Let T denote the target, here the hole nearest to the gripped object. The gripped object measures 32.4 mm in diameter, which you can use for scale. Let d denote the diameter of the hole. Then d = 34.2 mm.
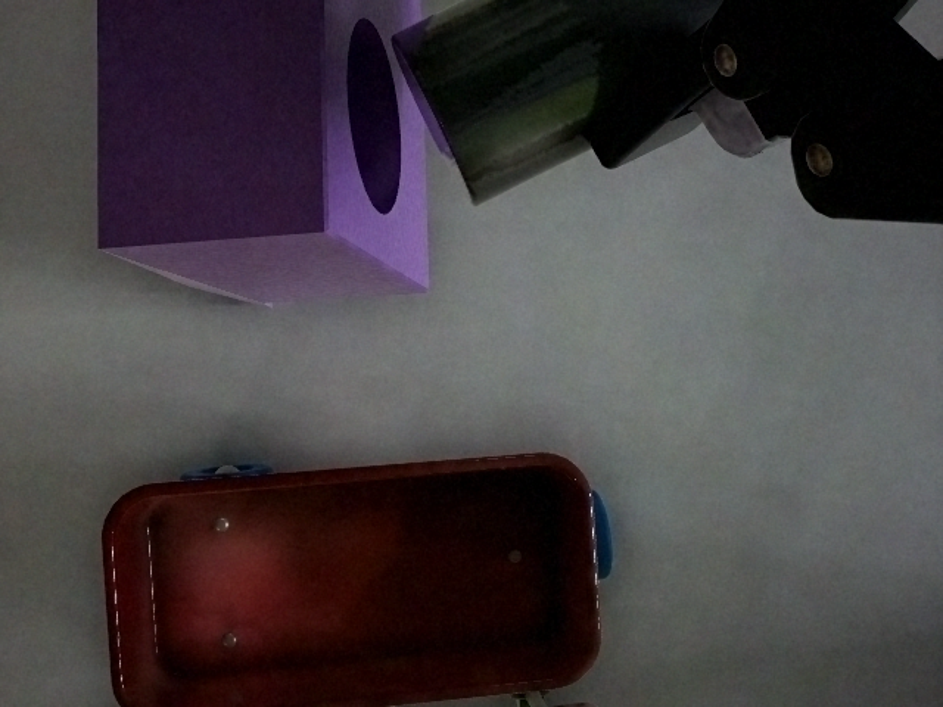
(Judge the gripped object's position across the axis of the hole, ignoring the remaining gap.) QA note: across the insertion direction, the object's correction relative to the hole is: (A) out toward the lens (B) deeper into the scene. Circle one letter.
B

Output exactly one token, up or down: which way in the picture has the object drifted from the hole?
down

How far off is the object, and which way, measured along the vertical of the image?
2.0 mm toward the bottom

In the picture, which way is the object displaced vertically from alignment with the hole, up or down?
Down

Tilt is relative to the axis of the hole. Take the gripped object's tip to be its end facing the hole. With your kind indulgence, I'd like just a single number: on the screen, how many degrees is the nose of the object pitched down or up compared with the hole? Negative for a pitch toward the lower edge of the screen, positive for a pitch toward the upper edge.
-21°

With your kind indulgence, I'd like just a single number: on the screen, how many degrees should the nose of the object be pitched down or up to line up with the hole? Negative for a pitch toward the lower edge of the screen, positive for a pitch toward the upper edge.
+21°

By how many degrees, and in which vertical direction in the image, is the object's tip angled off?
21° down

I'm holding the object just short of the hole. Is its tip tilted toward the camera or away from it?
Toward the camera.

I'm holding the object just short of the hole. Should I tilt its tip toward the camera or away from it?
Away from the camera.

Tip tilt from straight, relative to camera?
16° toward the camera.
